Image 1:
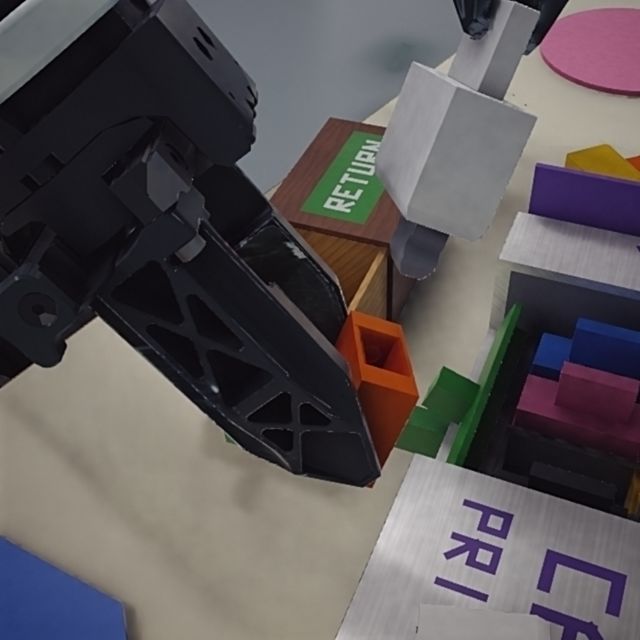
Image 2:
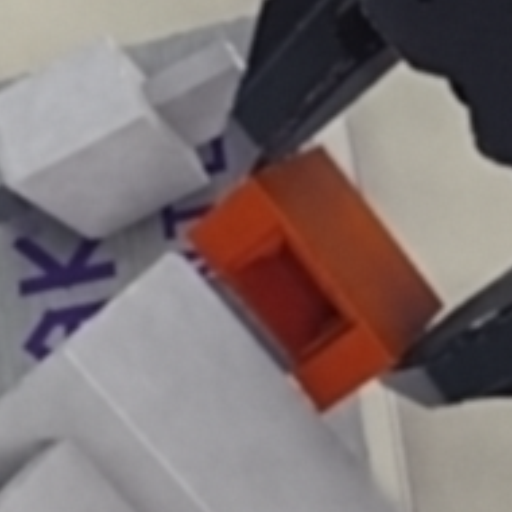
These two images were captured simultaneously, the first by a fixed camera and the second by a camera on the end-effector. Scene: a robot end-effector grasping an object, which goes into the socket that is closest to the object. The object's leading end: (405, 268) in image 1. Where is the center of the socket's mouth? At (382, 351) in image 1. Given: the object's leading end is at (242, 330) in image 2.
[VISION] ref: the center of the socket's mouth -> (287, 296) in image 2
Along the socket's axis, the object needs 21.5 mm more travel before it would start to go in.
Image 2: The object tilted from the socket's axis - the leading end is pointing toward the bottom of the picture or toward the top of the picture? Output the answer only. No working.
Up
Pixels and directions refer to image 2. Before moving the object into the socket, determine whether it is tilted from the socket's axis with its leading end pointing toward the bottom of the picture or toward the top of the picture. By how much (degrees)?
Up, 4°
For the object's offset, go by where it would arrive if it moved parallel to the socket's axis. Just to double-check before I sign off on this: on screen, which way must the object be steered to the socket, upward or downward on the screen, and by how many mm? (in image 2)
Downward, 3 mm
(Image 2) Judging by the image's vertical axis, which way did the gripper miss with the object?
Up
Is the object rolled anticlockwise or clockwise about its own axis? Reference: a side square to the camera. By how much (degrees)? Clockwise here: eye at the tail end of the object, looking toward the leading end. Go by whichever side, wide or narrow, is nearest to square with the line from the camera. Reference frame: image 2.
Clockwise, 11°
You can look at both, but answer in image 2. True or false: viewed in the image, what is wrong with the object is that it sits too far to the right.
True
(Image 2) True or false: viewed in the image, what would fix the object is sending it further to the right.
False
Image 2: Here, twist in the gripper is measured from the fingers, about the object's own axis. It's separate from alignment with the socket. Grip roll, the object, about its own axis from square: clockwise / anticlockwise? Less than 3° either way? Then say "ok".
ok
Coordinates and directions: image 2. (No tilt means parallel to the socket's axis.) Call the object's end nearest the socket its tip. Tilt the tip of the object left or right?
Right
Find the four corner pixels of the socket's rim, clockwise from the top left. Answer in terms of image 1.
(359, 327), (397, 340), (407, 375), (366, 363)
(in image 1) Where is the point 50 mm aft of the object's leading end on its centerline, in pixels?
(498, 49)
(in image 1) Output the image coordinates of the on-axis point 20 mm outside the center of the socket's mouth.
(418, 279)
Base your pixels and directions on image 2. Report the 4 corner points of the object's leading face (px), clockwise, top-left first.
(189, 305), (226, 276), (295, 355), (257, 383)
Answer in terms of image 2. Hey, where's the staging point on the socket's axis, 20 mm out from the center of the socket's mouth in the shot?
(227, 343)
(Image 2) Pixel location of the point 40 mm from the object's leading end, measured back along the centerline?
(102, 499)
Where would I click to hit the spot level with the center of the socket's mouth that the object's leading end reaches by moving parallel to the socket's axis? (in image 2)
(306, 280)
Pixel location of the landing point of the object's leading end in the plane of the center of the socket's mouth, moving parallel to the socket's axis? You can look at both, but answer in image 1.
(368, 346)
